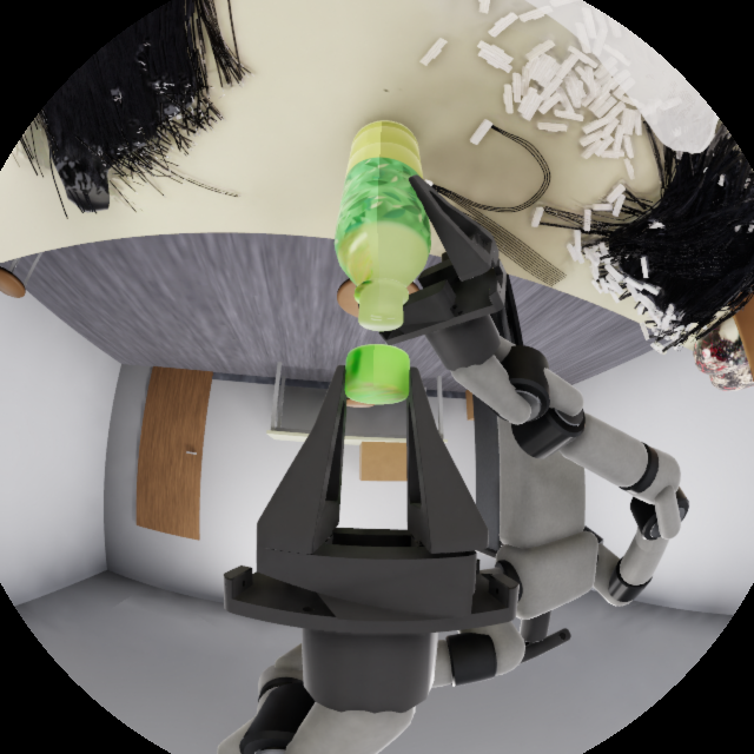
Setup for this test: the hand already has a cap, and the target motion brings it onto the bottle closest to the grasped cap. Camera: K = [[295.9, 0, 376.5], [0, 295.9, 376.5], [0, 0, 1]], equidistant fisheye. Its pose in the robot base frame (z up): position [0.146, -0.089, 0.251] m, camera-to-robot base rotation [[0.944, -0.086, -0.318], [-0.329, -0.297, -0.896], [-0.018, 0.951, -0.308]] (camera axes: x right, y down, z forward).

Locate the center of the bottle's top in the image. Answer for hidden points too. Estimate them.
[380, 321]

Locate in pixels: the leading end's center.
[378, 358]

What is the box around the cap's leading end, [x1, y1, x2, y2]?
[346, 343, 409, 370]

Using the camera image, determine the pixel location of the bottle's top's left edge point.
[358, 321]

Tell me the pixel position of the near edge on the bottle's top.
[381, 310]

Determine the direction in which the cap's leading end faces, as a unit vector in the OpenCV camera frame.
[0.03, -0.93, 0.37]

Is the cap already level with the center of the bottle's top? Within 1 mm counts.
No

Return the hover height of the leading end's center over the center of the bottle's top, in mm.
25.3

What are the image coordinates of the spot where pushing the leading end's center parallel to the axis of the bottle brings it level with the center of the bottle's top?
[378, 312]

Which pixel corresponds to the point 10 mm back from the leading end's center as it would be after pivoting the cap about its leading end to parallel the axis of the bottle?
[377, 378]

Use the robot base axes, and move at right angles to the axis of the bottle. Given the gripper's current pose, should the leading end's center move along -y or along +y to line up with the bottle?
-y

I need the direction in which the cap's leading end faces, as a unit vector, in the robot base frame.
[-0.01, -0.07, -1.00]

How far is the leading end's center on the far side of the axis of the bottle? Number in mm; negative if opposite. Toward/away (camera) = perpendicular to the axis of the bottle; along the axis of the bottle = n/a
-9.5

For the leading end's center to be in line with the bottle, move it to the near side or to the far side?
Far side

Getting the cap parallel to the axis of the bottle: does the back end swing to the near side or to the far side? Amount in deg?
4° to the far side

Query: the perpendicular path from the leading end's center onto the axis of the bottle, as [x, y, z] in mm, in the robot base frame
[-2.1, -9.3, 0.0]

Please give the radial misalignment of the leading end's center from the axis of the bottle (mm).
9.5
